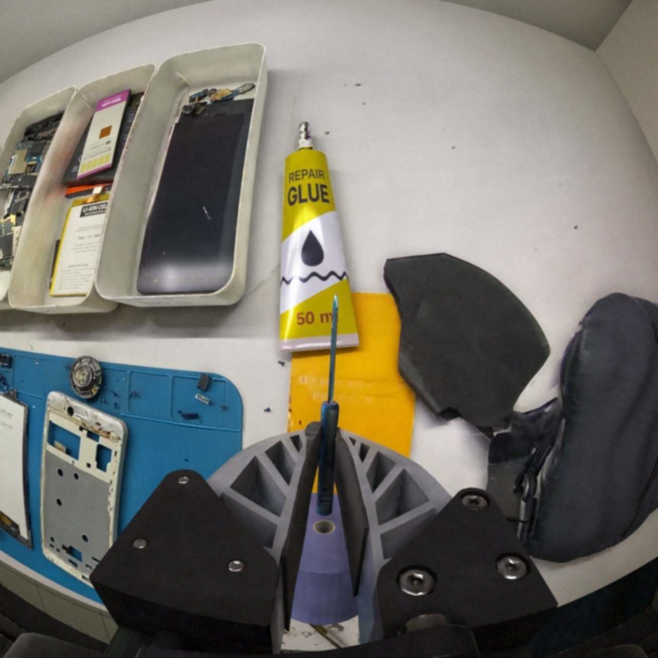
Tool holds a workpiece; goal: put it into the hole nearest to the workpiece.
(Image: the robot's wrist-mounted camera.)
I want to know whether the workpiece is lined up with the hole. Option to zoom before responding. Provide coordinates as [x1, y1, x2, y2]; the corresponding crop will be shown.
[250, 440, 380, 570]
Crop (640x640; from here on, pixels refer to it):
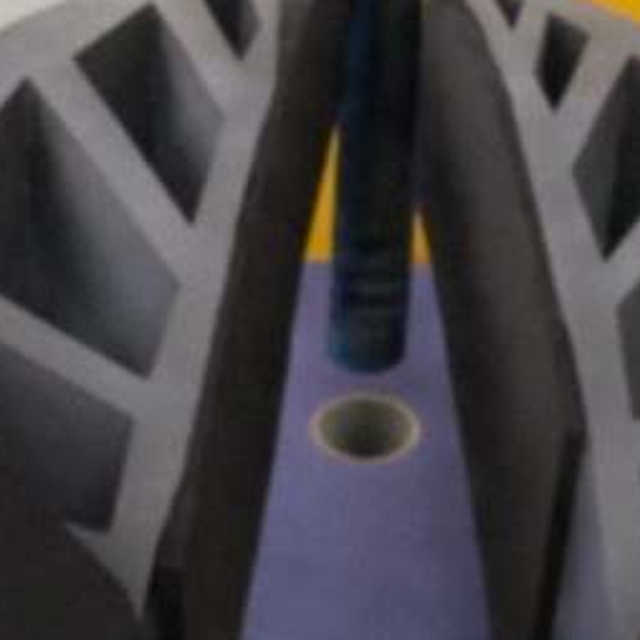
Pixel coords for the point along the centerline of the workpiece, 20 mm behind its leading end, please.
[378, 138]
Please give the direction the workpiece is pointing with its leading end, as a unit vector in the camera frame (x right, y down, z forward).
[-0.05, 0.99, 0.09]
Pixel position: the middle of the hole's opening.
[365, 427]
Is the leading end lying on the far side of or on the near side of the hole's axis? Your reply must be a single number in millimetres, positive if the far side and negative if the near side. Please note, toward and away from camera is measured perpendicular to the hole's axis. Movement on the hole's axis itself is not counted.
0.3
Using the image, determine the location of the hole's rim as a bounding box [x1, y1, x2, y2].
[318, 398, 412, 458]
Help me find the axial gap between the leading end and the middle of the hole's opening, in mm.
7.5
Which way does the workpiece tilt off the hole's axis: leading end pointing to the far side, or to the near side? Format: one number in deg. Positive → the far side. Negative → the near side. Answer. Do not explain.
-3.0
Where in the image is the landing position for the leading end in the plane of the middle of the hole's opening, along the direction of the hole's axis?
[361, 425]
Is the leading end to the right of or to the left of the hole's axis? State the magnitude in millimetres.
0.3 mm left
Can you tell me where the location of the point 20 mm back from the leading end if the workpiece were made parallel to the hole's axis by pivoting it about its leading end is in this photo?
[379, 145]
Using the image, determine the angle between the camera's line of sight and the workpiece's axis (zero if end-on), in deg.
53.9
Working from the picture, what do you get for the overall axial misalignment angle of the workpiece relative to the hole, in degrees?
3.0
